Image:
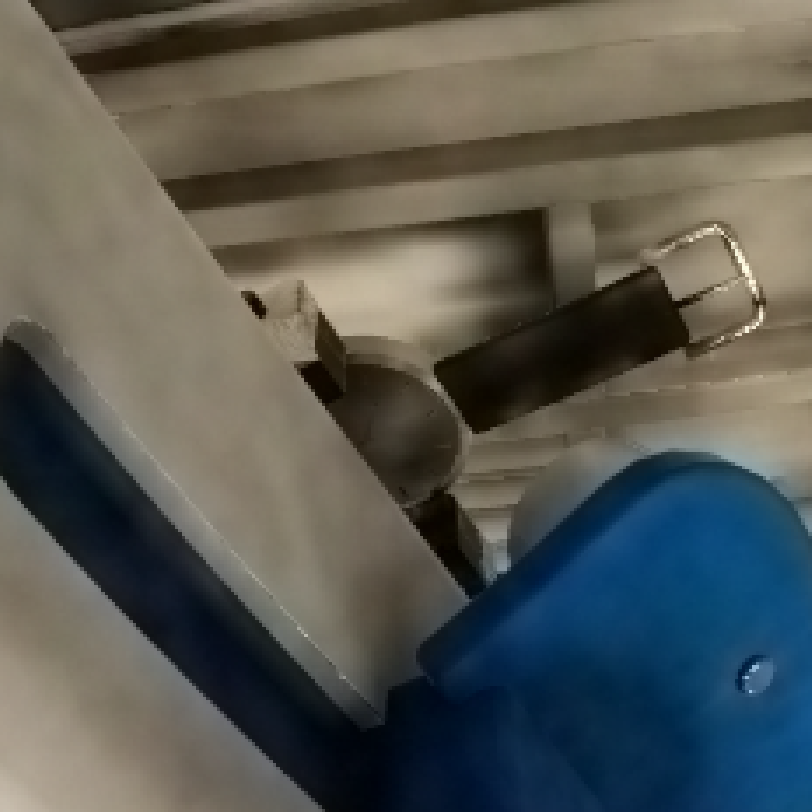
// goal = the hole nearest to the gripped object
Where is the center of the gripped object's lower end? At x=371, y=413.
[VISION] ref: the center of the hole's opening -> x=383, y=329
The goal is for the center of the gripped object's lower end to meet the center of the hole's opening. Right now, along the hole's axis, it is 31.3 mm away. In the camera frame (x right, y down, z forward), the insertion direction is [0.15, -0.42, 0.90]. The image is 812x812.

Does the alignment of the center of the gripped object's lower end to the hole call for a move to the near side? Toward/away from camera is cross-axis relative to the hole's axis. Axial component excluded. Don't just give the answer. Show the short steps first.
Leading end at x=371, y=413, hole at x=383, y=329
Gap along the axis ≈ 31.3 mm
Pushed straight in, it lands at x=382, y=319
Its miss has a component of 9.4 px to the near side
Scale that way ≈ 4.31 px/mm
Offset = 9.4 / 4.31 = 2.2 mm
Answer: no
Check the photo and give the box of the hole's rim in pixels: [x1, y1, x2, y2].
[192, 208, 564, 431]
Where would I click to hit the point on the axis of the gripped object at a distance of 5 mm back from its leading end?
x=368, y=430
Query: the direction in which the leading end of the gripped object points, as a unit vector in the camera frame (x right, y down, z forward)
[0.19, -0.43, 0.88]
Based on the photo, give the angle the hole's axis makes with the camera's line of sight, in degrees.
32 degrees
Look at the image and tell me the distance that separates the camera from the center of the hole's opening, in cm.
21.6 cm
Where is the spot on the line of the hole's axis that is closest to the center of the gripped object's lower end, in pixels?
x=372, y=423
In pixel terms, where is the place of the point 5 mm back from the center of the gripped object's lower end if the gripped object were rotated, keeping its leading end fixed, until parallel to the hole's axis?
x=369, y=430
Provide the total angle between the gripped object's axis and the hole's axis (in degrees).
3 degrees
